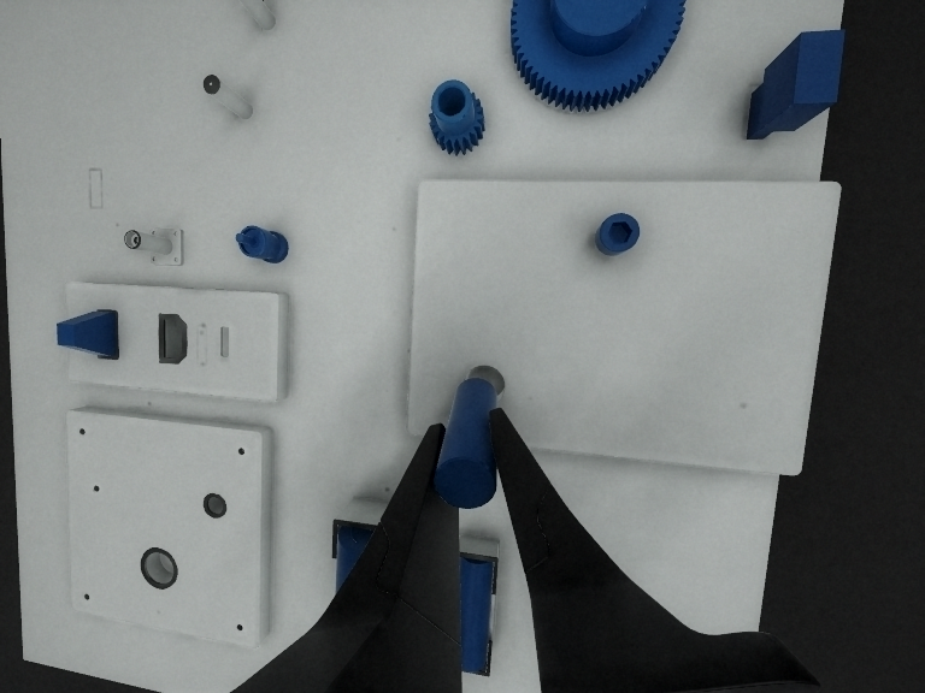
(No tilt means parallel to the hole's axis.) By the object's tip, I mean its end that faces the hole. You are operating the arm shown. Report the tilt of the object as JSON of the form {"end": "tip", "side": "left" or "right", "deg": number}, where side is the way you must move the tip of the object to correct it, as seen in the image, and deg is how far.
{"end": "tip", "side": "right", "deg": 3}
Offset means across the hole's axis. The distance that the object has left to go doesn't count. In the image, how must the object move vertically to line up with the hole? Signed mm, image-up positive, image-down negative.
+3 mm
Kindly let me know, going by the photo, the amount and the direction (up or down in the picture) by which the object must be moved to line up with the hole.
Up, 3 mm
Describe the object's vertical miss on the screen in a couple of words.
Too far down
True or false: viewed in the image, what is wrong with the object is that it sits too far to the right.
False
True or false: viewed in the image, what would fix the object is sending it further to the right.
True
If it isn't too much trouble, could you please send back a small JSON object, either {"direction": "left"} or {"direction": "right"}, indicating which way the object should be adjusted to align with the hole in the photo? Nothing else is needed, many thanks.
{"direction": "right"}
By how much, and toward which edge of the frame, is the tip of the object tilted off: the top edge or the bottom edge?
14° toward the top edge
